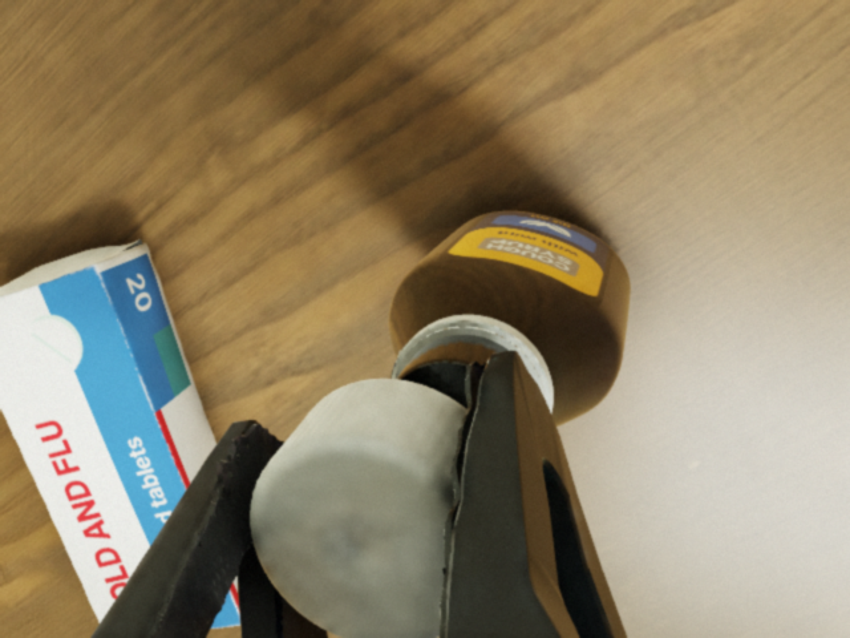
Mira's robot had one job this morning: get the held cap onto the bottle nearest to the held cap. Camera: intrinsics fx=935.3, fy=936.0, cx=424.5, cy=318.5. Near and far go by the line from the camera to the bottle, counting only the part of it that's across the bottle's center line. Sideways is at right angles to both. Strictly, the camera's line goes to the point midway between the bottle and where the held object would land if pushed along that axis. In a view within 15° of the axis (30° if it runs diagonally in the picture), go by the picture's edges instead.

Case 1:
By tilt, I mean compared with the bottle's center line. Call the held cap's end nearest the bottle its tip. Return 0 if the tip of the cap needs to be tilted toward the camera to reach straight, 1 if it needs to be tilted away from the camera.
1
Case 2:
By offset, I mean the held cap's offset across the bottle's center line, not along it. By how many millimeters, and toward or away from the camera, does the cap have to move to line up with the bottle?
5.9 mm away from the camera.
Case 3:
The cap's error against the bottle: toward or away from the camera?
Toward
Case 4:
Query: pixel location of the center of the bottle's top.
x=451, y=430
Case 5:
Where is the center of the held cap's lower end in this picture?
x=400, y=482
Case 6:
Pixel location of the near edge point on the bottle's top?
x=486, y=370
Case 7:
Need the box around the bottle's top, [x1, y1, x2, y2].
[378, 359, 525, 498]
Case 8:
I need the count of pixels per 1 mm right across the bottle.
6.0
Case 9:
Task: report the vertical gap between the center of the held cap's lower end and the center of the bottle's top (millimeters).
32.0 mm
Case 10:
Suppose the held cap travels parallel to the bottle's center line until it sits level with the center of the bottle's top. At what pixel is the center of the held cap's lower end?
x=453, y=394
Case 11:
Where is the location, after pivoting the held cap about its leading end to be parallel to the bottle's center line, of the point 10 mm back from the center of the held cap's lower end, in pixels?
x=378, y=518
